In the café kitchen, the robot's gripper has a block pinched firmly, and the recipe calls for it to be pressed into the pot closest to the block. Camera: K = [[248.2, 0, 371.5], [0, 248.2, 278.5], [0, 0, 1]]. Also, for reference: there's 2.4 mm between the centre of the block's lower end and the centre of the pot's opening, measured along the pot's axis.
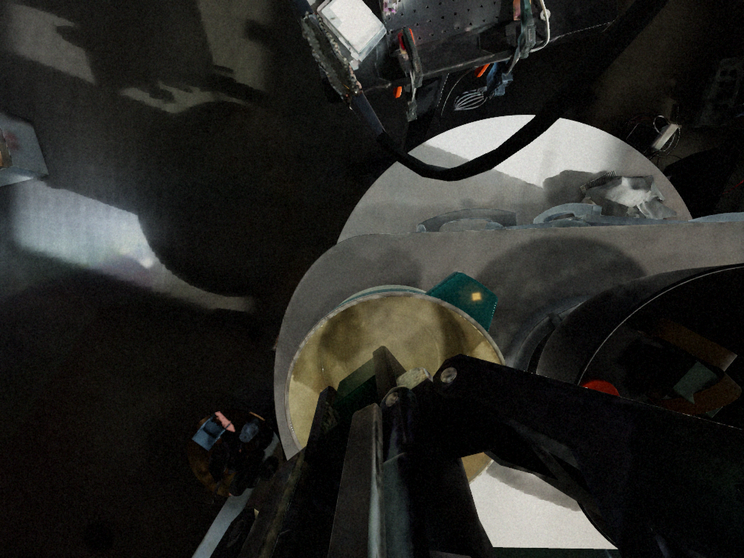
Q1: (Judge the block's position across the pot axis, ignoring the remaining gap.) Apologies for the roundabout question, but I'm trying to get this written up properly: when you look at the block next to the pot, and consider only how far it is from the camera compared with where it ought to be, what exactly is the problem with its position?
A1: It's too close to the camera
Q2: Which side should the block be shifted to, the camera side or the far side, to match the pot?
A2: The far side, 11.2 mm.
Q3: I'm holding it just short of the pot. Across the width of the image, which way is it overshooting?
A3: To the left.
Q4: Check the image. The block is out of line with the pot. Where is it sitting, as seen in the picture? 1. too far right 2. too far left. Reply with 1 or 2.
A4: 2
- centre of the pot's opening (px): (396, 405)
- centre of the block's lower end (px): (379, 389)
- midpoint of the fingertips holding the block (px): (364, 382)
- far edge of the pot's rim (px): (401, 504)
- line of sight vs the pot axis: 33°
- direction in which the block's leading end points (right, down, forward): [0.03, -0.10, 0.99]
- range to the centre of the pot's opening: 15.3 cm
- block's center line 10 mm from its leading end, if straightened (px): (379, 400)
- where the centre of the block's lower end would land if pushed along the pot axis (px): (379, 386)
